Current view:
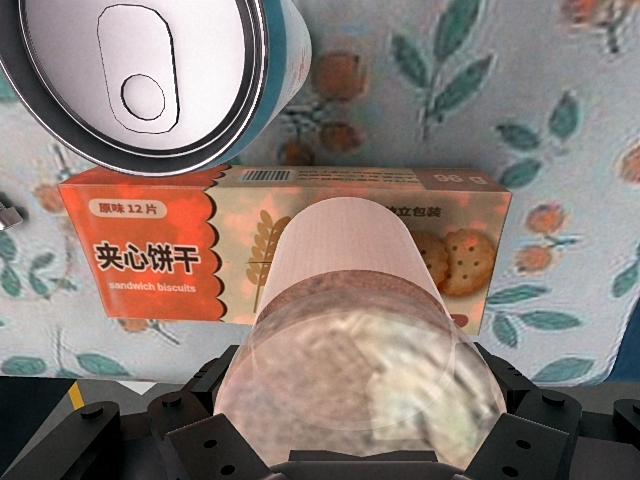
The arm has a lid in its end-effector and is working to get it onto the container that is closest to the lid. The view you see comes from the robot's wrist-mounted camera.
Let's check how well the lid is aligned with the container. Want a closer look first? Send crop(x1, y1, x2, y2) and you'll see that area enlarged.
crop(200, 110, 570, 480)
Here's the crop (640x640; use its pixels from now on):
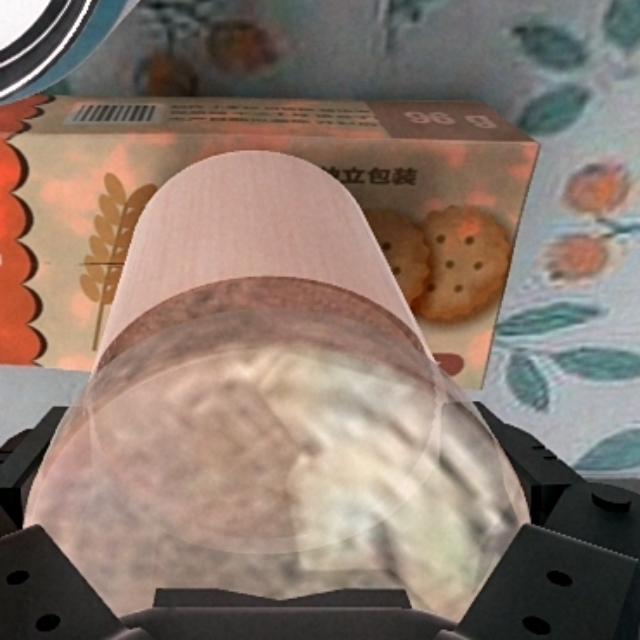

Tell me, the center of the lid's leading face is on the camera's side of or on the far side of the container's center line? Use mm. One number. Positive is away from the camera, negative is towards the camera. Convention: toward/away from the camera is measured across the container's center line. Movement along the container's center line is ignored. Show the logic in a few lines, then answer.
Leading end at [269, 518], container at [263, 424]
Gap along the axis ≈ 27.5 mm
Pushed straight on, it lands at [260, 409]
Its miss has a component of 14.6 px towards the camera
Scale that way ≈ 3.55 px/mm
Offset = 14.6 / 3.55 = 4.1 mm
Answer: -4.1

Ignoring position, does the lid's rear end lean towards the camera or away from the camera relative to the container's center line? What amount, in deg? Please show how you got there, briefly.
If it were straight, the lid would be seen about 51° from end-on
It's seen about 42° from end-on
Its rear end leans 51 - 42 = 9° towards the camera, so its leading end points away from the camera
Answer: towards, 9 deg

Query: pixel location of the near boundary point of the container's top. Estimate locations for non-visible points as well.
[251, 276]

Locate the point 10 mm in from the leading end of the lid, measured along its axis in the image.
[272, 563]

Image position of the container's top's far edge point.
[272, 541]

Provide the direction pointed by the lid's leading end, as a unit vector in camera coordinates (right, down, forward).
[0.04, -0.30, 0.95]

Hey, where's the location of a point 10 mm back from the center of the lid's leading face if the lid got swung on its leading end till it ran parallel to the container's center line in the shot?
[273, 570]

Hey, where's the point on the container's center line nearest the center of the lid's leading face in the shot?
[271, 534]

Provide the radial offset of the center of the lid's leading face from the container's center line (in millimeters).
4.1 mm
